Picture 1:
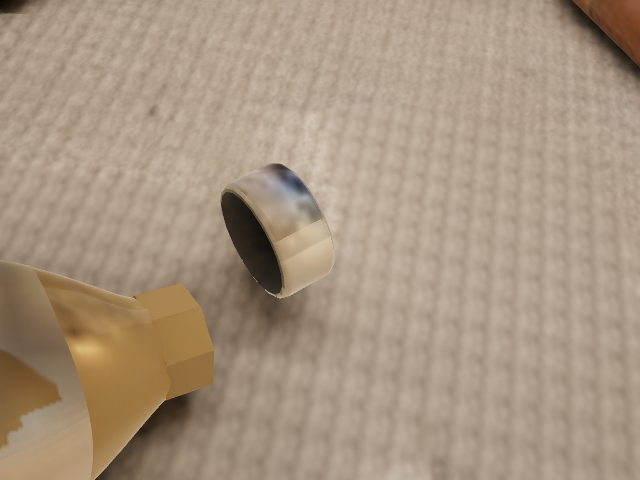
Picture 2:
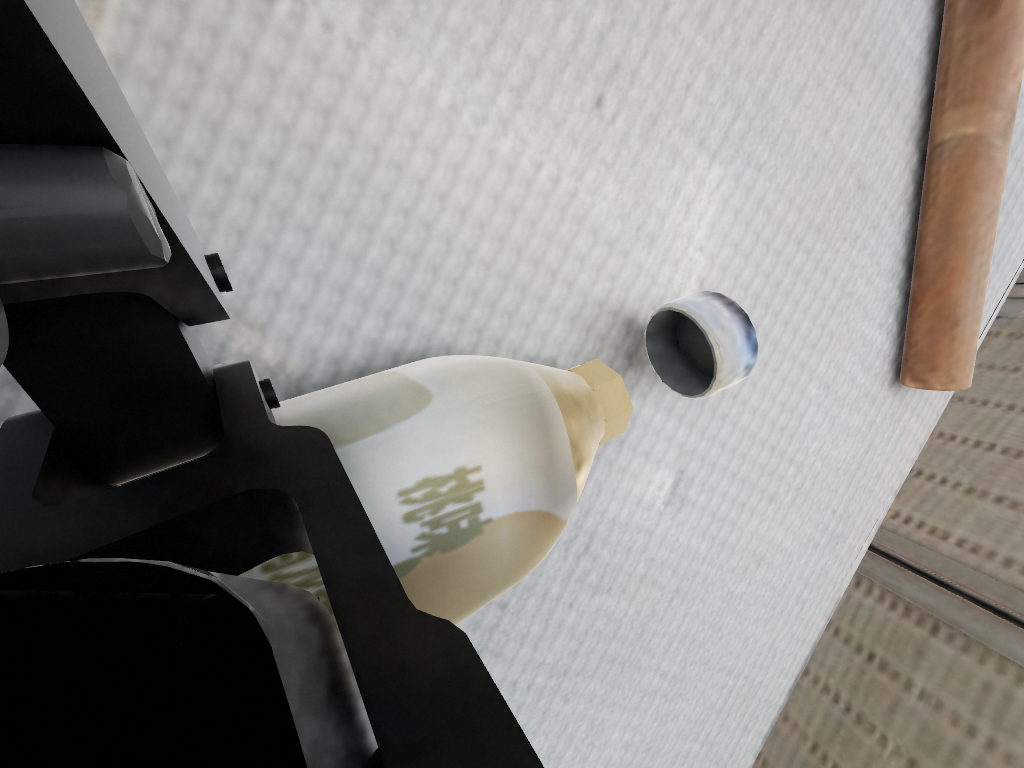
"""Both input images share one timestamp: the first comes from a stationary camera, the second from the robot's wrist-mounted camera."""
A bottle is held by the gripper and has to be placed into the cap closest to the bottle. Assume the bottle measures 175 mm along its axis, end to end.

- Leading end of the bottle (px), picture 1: (190, 335)
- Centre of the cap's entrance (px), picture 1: (251, 243)
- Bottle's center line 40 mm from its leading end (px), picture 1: (41, 382)
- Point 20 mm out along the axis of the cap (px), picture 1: (187, 276)
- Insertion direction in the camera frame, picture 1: [0.82, -0.44, 0.37]
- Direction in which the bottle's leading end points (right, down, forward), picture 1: [0.83, -0.22, 0.51]
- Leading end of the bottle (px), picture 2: (600, 397)
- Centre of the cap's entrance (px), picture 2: (676, 353)
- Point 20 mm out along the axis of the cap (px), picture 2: (628, 374)
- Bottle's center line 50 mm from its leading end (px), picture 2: (485, 450)
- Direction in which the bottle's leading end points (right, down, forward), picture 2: [0.83, -0.31, 0.45]
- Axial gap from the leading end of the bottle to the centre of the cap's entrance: 2.57 cm
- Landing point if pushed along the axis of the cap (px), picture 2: (656, 372)
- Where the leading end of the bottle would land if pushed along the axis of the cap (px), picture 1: (269, 292)

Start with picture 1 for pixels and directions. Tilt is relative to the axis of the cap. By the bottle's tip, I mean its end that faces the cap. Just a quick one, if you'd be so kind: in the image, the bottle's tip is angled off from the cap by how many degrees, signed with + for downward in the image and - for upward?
+11°

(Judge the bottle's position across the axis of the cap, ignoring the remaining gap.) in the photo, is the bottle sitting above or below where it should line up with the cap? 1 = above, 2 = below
2

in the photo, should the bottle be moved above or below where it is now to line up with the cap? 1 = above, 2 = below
1

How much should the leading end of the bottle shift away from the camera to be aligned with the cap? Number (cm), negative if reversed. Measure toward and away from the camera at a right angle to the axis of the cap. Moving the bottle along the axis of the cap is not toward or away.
-0.63

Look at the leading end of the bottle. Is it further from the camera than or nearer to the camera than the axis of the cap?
Further

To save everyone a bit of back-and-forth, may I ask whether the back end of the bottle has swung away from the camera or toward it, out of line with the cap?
Toward

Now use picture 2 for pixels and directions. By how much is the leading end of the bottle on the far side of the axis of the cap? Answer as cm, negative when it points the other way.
1.54
